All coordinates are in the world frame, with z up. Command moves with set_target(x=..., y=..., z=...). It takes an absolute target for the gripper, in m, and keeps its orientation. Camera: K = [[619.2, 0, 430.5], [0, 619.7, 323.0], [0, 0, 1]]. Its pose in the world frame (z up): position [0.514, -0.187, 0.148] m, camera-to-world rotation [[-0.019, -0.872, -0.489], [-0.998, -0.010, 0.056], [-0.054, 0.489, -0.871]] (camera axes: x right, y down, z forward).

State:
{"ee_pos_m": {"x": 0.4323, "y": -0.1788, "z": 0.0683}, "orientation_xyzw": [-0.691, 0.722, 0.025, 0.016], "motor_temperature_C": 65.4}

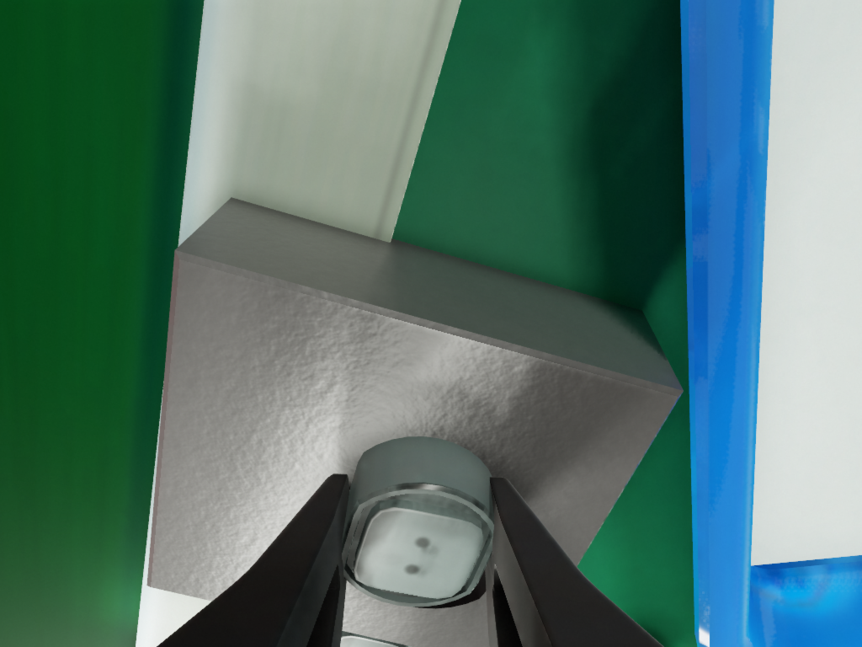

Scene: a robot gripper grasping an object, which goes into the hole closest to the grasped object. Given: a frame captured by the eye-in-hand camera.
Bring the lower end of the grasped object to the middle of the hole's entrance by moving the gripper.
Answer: set_target(x=0.4160, y=-0.1798, z=0.0676)

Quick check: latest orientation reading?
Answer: [-0.691, 0.722, 0.025, 0.016]
